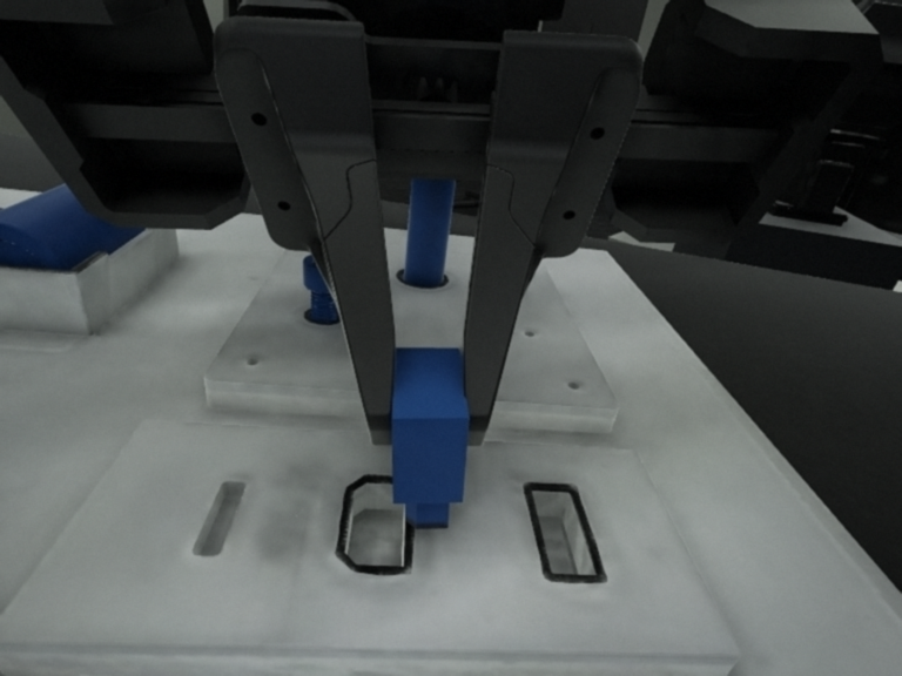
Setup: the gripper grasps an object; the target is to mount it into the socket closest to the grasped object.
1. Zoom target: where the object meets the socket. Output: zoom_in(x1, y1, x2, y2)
zoom_in(200, 290, 520, 610)
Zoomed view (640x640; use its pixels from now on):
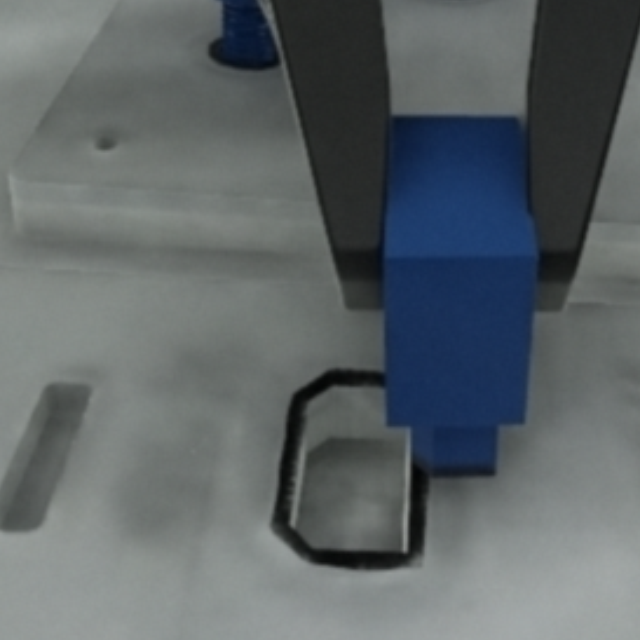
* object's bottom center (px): [451, 408]
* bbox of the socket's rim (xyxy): [289, 380, 412, 552]
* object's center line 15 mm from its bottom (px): [454, 287]
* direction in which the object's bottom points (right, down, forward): [-0.04, 0.87, 0.49]
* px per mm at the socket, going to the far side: 8.4
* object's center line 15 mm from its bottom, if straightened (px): [467, 289]
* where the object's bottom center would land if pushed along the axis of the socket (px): [445, 446]

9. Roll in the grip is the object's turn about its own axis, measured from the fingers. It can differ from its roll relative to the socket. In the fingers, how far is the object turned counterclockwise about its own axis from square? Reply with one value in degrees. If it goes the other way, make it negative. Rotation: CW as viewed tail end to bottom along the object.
1

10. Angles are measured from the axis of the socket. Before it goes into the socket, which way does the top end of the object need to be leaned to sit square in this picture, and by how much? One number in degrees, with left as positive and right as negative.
-5°

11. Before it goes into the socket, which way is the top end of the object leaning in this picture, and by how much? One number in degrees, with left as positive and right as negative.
5°

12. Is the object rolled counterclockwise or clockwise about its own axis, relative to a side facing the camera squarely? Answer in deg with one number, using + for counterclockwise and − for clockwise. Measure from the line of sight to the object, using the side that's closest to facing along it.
3

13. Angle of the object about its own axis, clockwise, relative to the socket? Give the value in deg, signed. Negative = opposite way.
-1

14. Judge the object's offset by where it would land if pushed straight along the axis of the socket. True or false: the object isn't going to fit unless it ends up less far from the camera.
True
